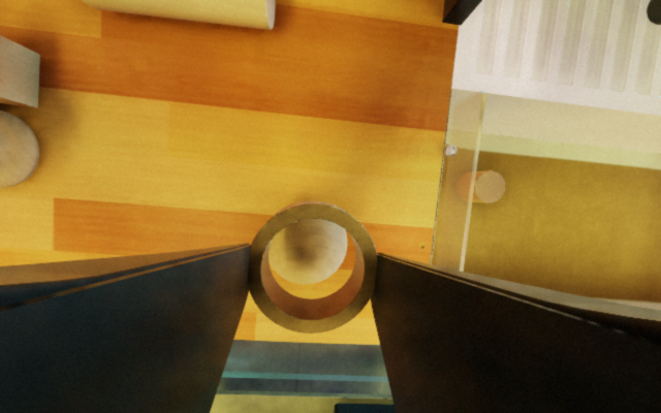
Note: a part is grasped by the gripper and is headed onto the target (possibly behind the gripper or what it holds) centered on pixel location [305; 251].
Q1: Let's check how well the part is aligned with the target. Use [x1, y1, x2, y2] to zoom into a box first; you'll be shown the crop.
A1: [220, 150, 420, 350]
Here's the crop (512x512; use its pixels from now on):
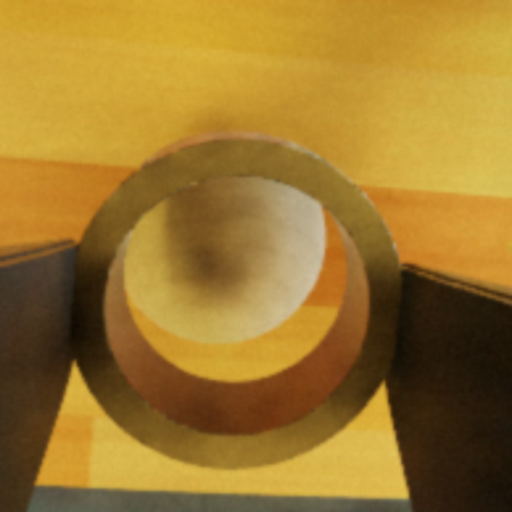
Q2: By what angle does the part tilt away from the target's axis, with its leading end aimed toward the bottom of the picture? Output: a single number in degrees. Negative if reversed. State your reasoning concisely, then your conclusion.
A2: Leading end at (236, 273)
10 mm back along its center line: (238, 294)
If it were straight, that would be at (237, 294)
The difference has a component of 0.5 px toward the top of the picture
At about 7.58 px/mm, that's 0.5 / 7.58 = 0.1 mm
Its rear end leans asin(0.1 / 10) = 1° that way, so its leading end points toward the bottom of the picture
Final answer: +1
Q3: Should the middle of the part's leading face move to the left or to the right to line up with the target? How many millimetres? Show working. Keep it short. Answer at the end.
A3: Leading end at (236, 273), target at (217, 261)
Gap along the axis ≈ 14.2 mm
Pushed straight on, it lands at (236, 250)
Its miss has a component of 18.7 px to the right
Scale that way ≈ 6.08 px/mm
Offset = 18.7 / 6.08 = 3.1 mm
Final answer: 3.1 mm left
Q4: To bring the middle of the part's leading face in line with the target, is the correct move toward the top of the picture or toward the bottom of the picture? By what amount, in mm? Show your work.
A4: Leading end at (236, 273), target at (217, 261)
Gap along the axis ≈ 14.2 mm
Pushed straight on, it lands at (236, 250)
Its miss has a component of 10.9 px toward the top of the picture
Scale that way ≈ 5.96 px/mm
Offset = 10.9 / 5.96 = 1.8 mm
Final answer: 1.8 mm down
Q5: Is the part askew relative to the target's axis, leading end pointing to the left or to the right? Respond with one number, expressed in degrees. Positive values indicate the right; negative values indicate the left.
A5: -1
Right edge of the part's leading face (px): (377, 270)
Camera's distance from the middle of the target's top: 11.2 cm
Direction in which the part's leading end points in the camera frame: [-0.08, -0.08, 0.99]
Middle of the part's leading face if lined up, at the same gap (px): (215, 286)
